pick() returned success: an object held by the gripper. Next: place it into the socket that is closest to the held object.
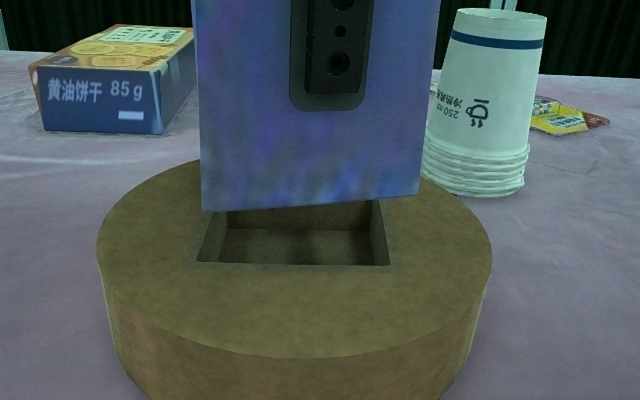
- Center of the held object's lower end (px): (300, 162)
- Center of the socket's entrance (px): (299, 217)
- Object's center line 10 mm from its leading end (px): (300, 137)
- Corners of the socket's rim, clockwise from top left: (225, 178), (374, 184), (396, 269), (195, 261)
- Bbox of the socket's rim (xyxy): [195, 178, 396, 269]
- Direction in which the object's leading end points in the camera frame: [-0.04, 0.88, 0.47]
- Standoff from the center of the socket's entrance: 31.7 mm
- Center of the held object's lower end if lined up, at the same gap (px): (301, 148)
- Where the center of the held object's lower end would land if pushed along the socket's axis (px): (297, 234)
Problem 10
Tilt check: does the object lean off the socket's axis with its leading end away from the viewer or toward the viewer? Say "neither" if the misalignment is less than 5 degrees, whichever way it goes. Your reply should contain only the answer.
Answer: neither
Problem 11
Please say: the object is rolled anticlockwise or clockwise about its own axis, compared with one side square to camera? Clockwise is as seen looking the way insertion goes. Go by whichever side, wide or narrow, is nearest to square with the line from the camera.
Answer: Anticlockwise
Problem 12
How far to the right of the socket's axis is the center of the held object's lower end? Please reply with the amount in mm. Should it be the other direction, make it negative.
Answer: -0.5
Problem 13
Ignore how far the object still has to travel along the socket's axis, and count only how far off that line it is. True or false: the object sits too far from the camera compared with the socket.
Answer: False
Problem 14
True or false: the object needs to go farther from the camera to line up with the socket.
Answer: True
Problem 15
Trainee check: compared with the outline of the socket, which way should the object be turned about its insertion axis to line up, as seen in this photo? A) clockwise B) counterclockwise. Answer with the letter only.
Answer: A
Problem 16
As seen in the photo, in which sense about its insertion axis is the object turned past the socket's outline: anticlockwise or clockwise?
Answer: anticlockwise
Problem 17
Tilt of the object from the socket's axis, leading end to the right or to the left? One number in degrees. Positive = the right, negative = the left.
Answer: 1
